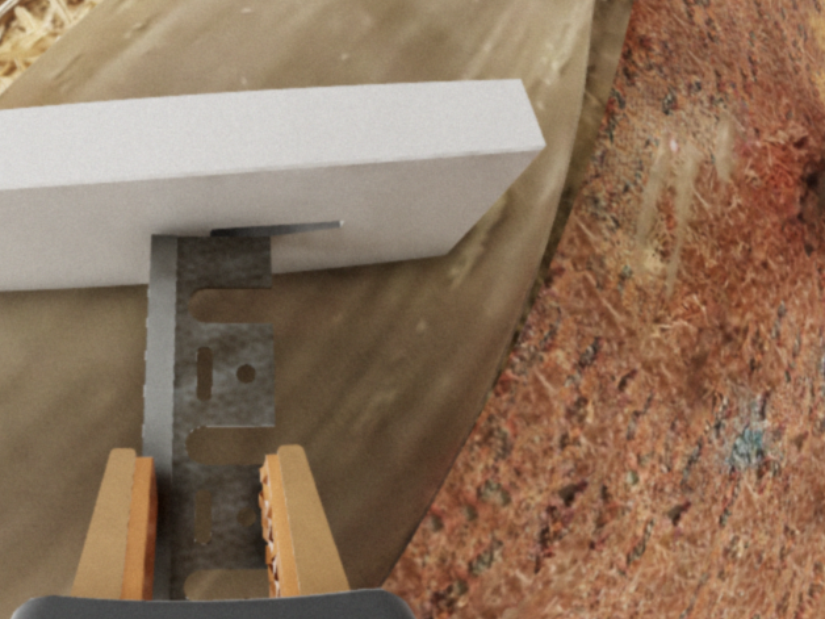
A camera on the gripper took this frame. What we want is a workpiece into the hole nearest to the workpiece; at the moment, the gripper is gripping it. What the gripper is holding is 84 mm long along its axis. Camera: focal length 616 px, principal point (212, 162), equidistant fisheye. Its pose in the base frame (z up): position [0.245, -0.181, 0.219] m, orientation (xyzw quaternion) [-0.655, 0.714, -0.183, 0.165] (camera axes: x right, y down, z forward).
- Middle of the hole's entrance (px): (276, 230)
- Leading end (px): (210, 237)
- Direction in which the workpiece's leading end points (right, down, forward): [0.01, -0.88, 0.48]
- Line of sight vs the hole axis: 69 deg
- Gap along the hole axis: 2.6 mm
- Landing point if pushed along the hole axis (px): (209, 226)
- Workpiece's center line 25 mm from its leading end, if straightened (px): (221, 356)
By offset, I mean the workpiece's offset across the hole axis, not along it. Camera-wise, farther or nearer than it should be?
Nearer
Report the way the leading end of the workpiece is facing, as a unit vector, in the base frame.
[1.00, -0.09, -0.01]
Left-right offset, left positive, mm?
14.2 mm
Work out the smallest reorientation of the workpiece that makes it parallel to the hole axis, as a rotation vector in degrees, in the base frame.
[0, 0, 5]
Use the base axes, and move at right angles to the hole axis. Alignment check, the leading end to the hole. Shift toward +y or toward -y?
-y
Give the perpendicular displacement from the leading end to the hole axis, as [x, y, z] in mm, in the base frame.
[0.0, -14.8, -5.7]
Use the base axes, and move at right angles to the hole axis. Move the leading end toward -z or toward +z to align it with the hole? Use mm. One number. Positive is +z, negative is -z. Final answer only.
-5.7
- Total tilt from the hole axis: 5 deg
